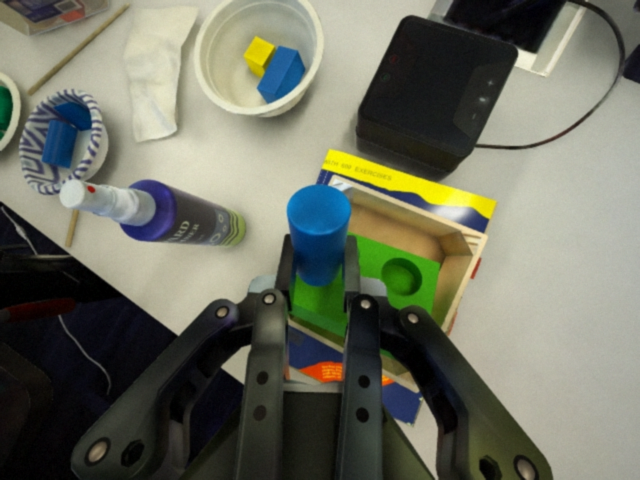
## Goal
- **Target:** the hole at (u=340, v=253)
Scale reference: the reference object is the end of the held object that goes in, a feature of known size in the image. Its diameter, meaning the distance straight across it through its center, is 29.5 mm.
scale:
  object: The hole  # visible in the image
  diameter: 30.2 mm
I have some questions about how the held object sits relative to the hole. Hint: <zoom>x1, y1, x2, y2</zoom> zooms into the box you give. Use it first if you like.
<zoom>210, 160, 390, 340</zoom>
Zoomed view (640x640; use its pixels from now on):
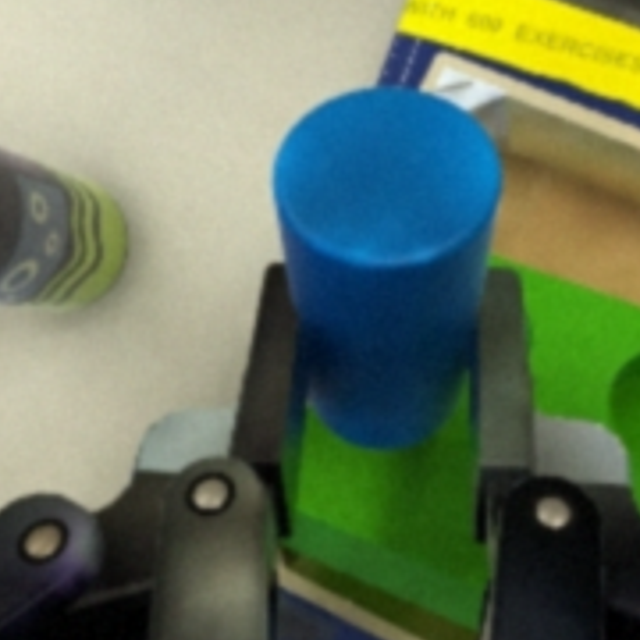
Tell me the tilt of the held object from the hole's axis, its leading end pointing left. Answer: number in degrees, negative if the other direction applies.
0
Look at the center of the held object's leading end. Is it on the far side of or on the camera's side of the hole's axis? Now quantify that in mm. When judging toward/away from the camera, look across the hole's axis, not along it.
camera's side, 22.6 mm
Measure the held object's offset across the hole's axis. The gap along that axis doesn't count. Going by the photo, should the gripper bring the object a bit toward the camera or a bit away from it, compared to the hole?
A bit away from the camera, 22.6 mm.
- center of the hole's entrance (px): [464, 332]
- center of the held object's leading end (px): [385, 376]
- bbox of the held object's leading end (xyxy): [306, 307, 464, 452]
